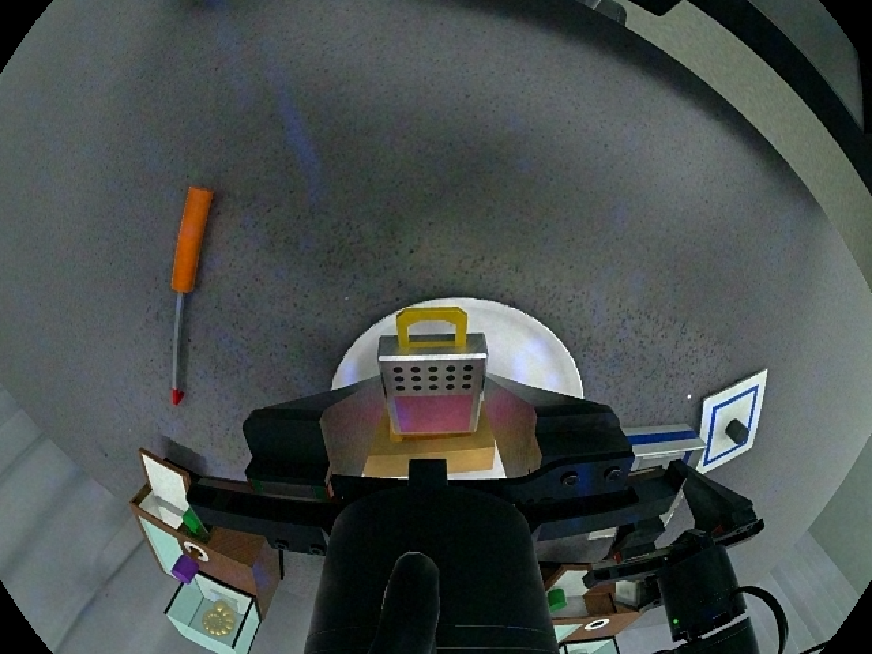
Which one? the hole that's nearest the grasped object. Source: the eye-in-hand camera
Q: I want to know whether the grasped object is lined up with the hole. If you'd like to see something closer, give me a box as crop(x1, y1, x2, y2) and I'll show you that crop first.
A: crop(280, 270, 520, 510)
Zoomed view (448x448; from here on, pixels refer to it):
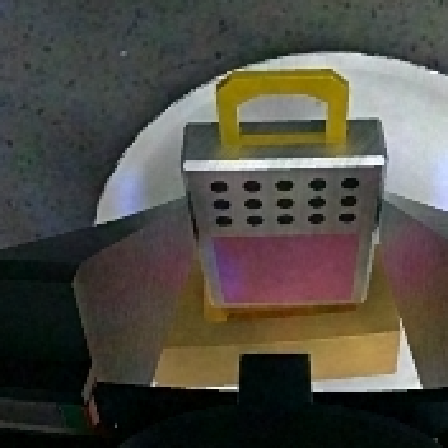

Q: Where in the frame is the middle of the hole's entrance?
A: (280, 293)

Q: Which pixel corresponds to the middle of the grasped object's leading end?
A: (287, 286)

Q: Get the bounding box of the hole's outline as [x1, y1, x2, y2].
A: [204, 262, 360, 322]

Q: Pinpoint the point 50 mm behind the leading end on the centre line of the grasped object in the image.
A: (284, 191)

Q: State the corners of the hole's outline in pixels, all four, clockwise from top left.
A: (205, 275), (355, 262), (360, 310), (204, 322)

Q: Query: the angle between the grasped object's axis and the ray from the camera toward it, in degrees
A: 30.5°

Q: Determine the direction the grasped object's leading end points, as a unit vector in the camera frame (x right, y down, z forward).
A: [0.01, 0.72, 0.69]

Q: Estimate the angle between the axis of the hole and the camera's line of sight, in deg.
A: 23.4°

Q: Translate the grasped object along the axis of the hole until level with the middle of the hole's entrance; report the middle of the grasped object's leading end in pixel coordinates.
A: (289, 292)

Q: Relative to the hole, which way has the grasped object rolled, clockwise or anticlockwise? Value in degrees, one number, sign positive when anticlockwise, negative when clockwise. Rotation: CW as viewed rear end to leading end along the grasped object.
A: -0.5

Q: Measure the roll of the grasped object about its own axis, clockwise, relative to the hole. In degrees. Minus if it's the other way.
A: 0.5

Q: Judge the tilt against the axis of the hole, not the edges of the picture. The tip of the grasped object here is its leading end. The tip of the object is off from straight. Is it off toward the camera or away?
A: toward

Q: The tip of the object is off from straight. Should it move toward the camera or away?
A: away

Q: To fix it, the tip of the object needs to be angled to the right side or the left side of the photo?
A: It needs to be angled to the right side.

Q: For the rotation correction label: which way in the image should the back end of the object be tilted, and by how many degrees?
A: Left, 7.7°

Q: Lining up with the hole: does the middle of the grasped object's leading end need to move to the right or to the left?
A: Left

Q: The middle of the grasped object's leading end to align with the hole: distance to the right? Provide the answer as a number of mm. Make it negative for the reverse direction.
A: -3

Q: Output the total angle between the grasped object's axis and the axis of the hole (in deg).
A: 9.6°
